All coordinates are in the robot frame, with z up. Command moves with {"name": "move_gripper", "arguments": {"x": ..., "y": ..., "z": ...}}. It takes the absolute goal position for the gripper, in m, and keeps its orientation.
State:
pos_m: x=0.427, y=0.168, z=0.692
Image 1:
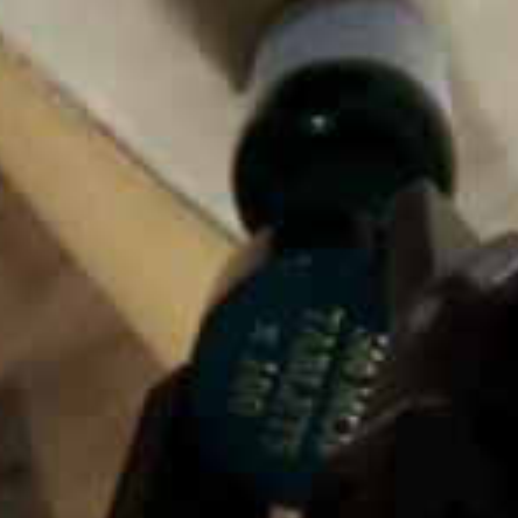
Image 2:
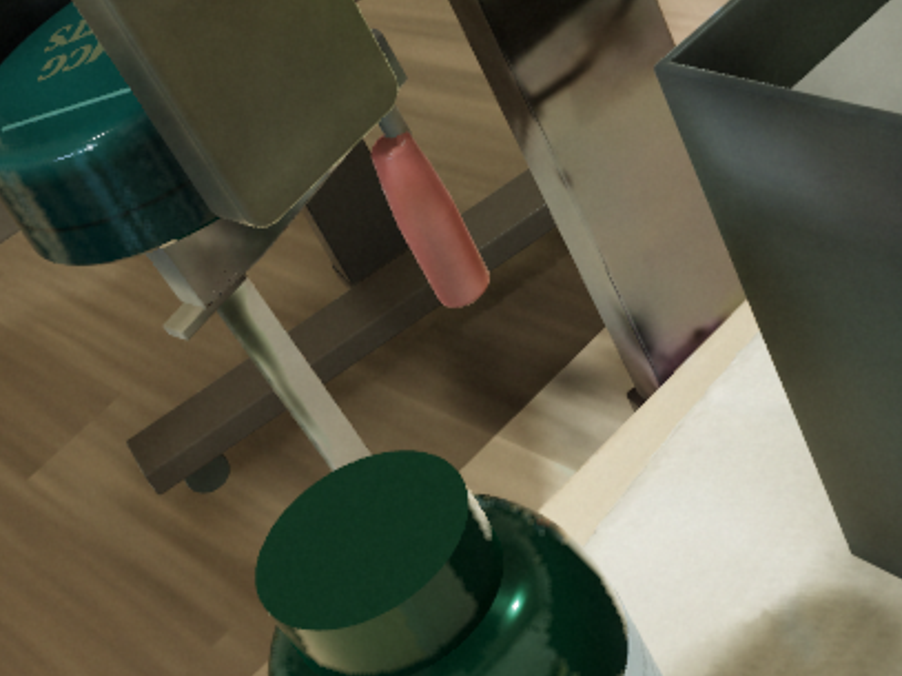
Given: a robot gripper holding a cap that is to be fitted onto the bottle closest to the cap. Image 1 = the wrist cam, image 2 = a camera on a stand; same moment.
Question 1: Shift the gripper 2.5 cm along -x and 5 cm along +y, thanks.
{"name": "move_gripper", "arguments": {"x": 0.402, "y": 0.218, "z": 0.692}}
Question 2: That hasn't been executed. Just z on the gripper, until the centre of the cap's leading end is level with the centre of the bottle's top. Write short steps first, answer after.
Now at x=0.427, y=0.168, z=0.692
Move by x=0.000, y=0.000, z=-0.060
x: 0.427 + 0.000 = 0.427
y: 0.168 + 0.000 = 0.168
z: 0.692 - 0.060 = 0.632
=> {"name": "move_gripper", "arguments": {"x": 0.427, "y": 0.168, "z": 0.632}}
